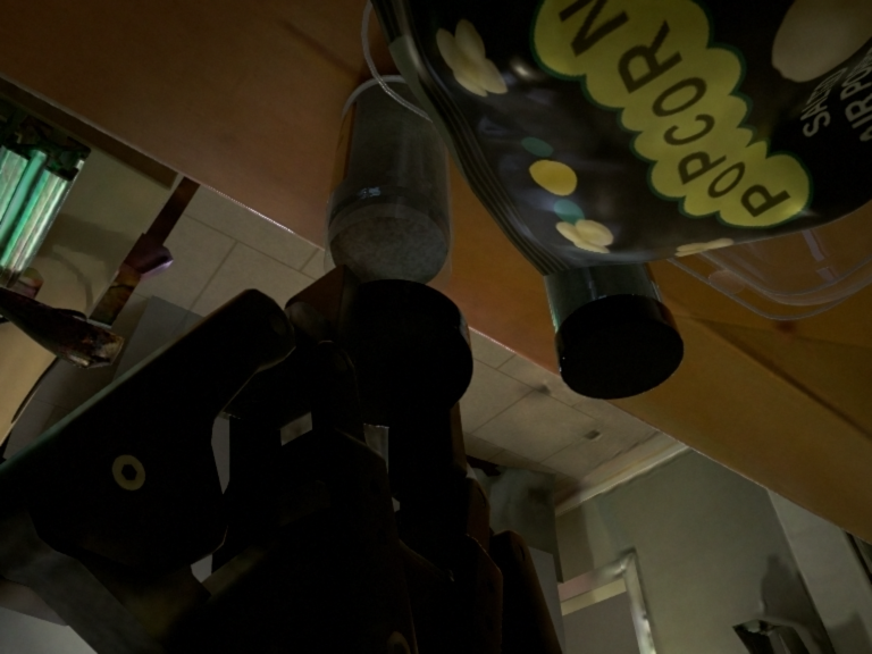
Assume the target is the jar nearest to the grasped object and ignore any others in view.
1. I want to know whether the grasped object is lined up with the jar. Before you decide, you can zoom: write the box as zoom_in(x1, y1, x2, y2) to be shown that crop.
zoom_in(240, 110, 560, 430)
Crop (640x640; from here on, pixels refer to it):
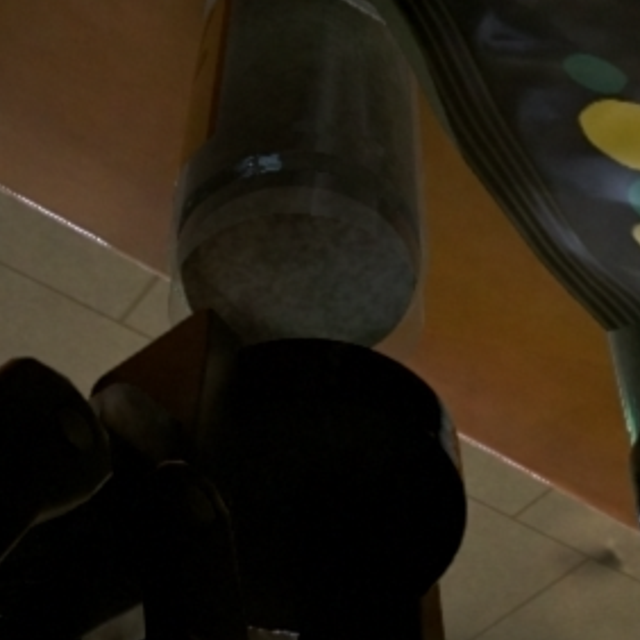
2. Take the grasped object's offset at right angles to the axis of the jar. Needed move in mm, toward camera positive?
6.8 mm
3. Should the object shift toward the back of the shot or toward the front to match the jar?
Toward the front
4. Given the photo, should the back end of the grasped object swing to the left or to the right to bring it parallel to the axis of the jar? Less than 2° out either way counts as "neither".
neither
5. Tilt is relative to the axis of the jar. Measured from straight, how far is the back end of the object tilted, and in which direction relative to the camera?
8°, toward the camera
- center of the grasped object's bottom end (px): (306, 464)
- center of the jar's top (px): (298, 283)
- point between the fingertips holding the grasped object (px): (271, 463)
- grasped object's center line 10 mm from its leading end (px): (305, 511)
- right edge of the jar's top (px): (414, 288)
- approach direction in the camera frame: [-0.03, -0.72, 0.69]
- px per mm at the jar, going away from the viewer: 4.9
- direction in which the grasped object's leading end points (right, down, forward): [-0.05, -0.62, 0.78]
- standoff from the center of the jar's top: 32.4 mm
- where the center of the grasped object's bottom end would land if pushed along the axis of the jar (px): (310, 316)
